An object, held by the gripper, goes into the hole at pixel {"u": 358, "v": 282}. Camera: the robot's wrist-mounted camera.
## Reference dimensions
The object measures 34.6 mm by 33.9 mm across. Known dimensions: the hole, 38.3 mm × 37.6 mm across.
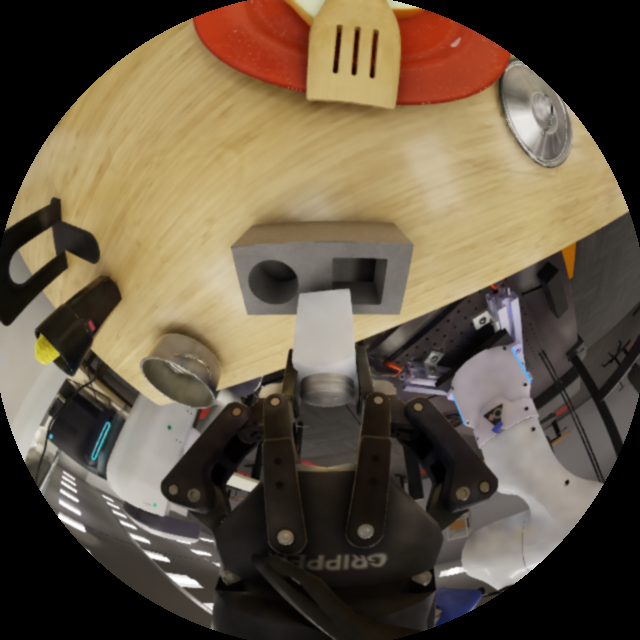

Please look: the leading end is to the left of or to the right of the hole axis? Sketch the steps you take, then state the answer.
Leading end at (327, 307), hole at (358, 282)
Gap along the axis ≈ 9.4 mm
Pushed straight in, it lands at (327, 300)
Its miss has a component of 32.6 px to the left
Scale that way ≈ 1.38 px/mm
Offset = 32.6 / 1.38 = 23.6 mm
Answer: Left
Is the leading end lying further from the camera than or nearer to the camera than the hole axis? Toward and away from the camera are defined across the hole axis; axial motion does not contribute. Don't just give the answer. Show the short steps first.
Leading end at (327, 307), hole at (358, 282)
Gap along the axis ≈ 9.4 mm
Pushed straight in, it lands at (327, 300)
Its miss has a component of 14.7 px further from the camera
Scale that way ≈ 1.16 px/mm
Offset = 14.7 / 1.16 = 12.7 mm
Answer: Further
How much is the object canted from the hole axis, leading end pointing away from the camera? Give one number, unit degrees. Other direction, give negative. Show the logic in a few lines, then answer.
If it were straight, the object would be seen about 37° from end-on
It's seen about 48° from end-on
Its back end leans 48 - 37 = 11° further from the camera, so its leading end points nearer to the camera
Answer: -11
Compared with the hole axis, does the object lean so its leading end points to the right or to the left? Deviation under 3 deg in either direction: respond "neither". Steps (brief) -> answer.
Leading end at (327, 307)
50 mm back along its center line: (327, 372)
If it were straight, that would be at (327, 362)
The difference has a component of 1.9 px to the left
At about 1.77 px/mm, that's 1.9 / 1.77 = 1.1 mm
Its back end leans asin(1.1 / 50) = 1° that way, so its leading end points to the right
Answer: neither
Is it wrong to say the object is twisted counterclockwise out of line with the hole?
No
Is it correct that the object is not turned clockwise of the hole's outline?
Yes
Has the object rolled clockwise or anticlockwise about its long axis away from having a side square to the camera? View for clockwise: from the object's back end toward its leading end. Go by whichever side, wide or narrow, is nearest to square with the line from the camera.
Anticlockwise
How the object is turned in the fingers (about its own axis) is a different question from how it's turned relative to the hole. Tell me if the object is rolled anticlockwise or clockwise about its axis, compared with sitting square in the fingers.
Anticlockwise
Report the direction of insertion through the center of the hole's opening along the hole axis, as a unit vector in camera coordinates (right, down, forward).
[0.03, -0.64, 0.77]
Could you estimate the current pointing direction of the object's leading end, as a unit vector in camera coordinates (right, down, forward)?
[0.02, -0.78, 0.63]
